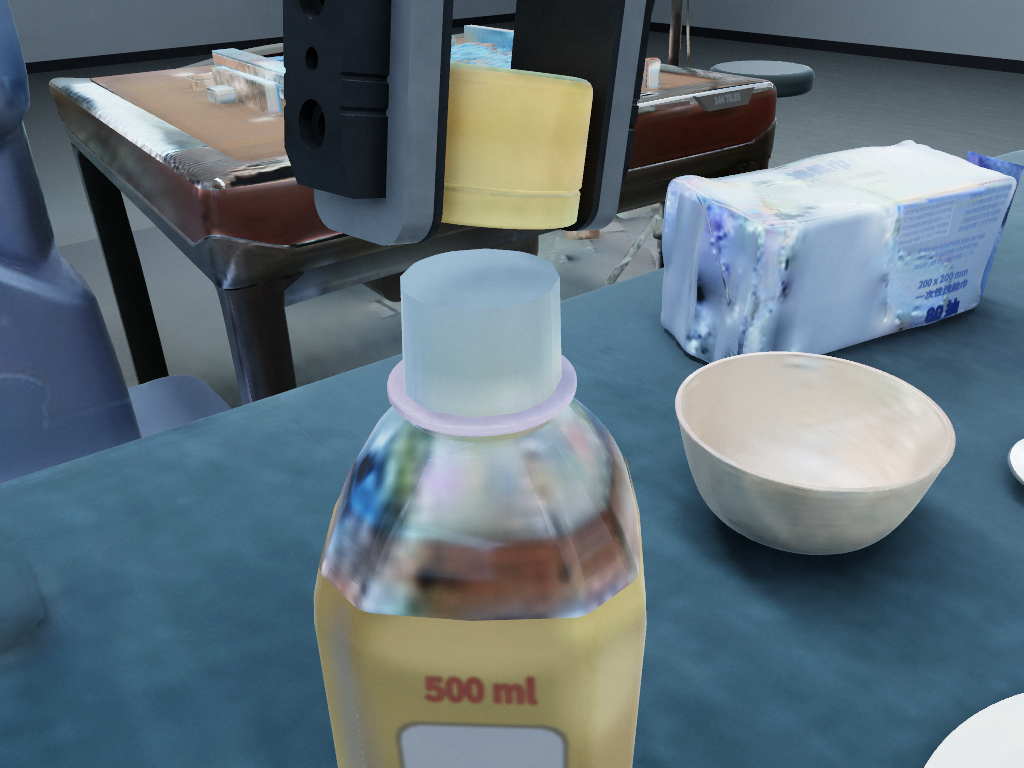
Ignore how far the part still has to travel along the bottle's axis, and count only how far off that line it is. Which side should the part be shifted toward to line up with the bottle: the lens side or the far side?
the far side
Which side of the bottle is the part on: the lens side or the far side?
the lens side
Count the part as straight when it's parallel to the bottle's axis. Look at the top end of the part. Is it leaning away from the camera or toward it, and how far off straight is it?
Away from the camera, 10 degrees
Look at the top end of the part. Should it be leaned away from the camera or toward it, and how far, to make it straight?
Toward the camera, 10 degrees
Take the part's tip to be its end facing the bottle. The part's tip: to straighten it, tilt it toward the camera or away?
Away, by 10°.
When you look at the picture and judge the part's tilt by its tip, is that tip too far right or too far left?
The tip is too far left.
